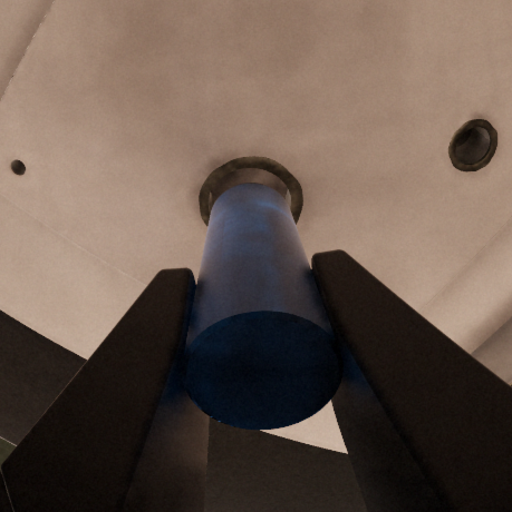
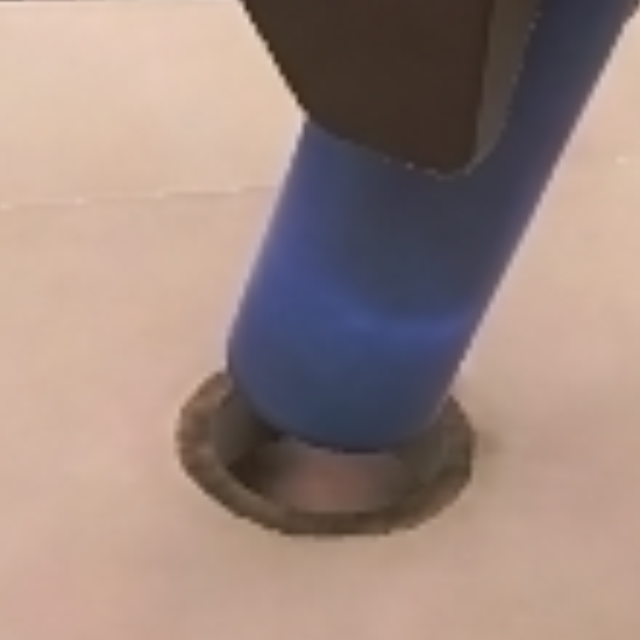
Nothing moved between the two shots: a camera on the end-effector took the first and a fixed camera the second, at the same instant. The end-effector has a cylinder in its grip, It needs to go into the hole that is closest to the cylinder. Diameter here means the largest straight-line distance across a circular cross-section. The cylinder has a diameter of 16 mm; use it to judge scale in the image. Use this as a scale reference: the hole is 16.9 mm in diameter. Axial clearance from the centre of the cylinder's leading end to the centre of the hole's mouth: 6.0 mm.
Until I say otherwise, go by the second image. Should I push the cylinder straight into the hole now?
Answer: No. Tilt the cylinder's back end 11.3° left and 7.7° to the far side, pivoting on its leading end. Then push it straight in.

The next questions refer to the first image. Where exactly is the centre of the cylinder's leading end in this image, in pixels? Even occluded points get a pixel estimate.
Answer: (250, 220)

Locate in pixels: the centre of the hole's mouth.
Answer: (249, 204)

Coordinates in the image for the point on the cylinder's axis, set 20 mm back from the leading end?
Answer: (254, 262)

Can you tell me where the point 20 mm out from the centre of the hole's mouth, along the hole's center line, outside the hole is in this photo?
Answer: (252, 264)

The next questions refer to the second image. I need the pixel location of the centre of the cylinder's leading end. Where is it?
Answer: (335, 372)

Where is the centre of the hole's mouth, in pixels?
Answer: (330, 434)

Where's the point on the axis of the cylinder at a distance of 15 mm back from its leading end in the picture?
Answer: (394, 229)

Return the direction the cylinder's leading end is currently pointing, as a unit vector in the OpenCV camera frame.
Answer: [-0.43, 0.65, 0.62]

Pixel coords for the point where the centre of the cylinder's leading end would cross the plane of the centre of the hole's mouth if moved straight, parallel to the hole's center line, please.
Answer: (328, 434)

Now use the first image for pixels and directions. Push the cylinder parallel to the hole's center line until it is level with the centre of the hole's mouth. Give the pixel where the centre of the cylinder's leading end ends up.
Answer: (250, 205)

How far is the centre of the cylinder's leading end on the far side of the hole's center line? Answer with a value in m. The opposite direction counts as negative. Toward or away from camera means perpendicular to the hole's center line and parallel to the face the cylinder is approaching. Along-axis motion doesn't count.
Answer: 0.0001

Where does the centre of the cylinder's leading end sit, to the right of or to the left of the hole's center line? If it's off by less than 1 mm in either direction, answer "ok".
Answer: ok
